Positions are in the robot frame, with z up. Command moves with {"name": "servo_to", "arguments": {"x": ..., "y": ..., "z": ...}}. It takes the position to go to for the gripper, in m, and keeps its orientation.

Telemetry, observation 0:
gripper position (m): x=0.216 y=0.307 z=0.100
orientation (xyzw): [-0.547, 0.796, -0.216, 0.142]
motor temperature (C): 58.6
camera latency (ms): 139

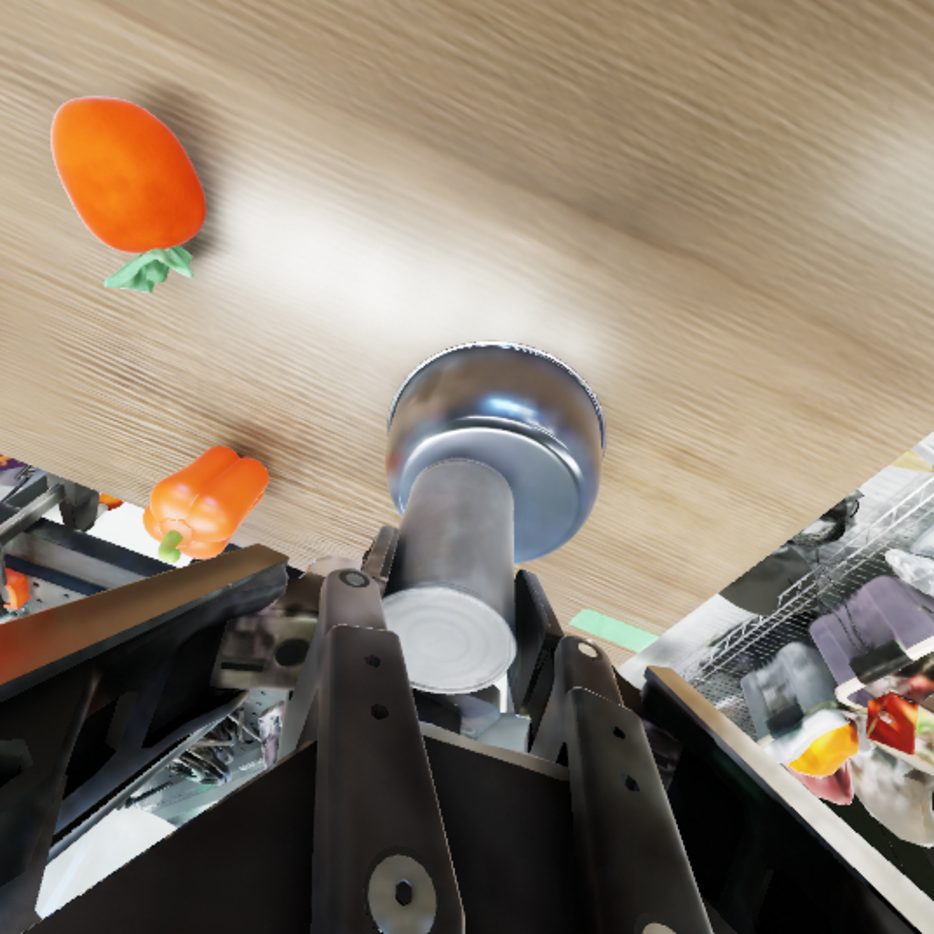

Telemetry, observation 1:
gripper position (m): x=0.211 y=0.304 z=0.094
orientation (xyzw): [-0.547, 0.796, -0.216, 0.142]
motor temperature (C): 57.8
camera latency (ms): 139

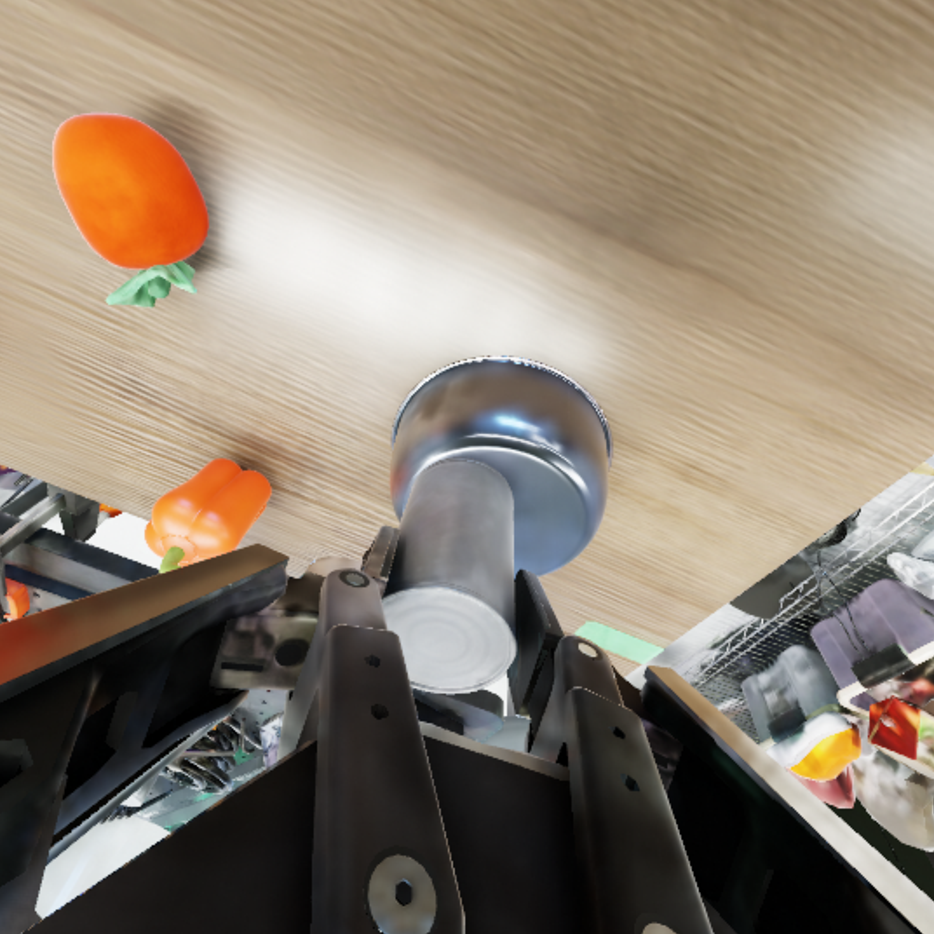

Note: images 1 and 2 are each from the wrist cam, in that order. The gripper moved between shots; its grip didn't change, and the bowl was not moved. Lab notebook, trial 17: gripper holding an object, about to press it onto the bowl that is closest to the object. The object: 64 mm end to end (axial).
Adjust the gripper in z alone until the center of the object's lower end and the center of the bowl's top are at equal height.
{"name": "servo_to", "arguments": {"x": 0.211, "y": 0.304, "z": 0.088}}

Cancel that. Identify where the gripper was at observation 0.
x=0.216 y=0.307 z=0.100

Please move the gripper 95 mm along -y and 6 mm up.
{"name": "servo_to", "arguments": {"x": 0.211, "y": 0.209, "z": 0.100}}
